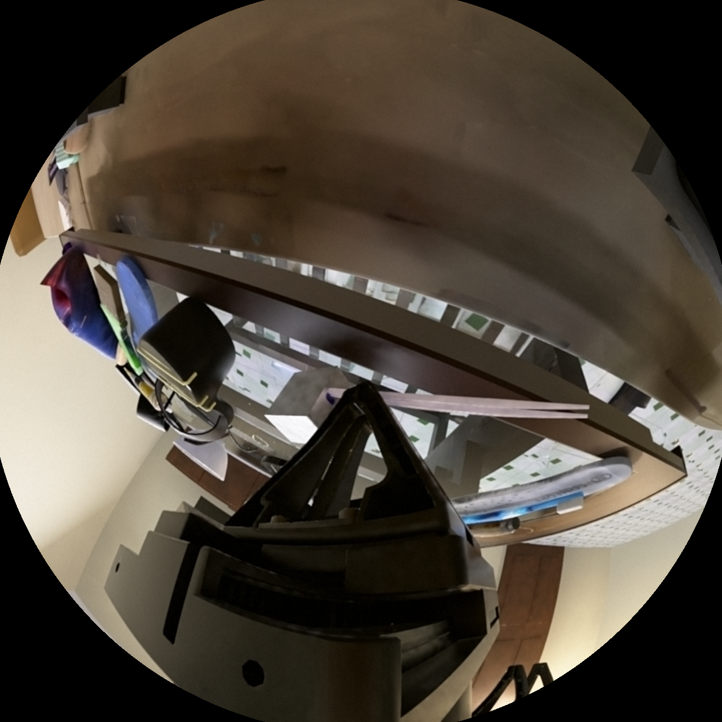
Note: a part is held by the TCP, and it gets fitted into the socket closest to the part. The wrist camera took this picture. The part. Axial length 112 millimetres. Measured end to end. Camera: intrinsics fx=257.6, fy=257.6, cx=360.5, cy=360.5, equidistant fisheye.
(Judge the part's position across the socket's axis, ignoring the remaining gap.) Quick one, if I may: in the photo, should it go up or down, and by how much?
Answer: Down, 3.4 mm

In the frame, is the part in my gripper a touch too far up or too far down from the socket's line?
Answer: up

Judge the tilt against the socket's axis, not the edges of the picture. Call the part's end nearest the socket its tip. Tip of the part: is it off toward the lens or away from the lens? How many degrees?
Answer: Away from the lens, 10°

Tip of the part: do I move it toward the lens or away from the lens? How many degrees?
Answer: Toward the lens, 10°

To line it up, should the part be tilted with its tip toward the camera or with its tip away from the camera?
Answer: Tilt it 10° with its tip toward the camera.

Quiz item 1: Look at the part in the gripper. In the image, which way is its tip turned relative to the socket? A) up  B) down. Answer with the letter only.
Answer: A

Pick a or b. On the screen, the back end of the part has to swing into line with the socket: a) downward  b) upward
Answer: b

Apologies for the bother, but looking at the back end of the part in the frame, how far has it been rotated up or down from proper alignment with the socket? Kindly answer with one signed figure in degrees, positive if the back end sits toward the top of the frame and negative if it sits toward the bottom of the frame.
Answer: -7°
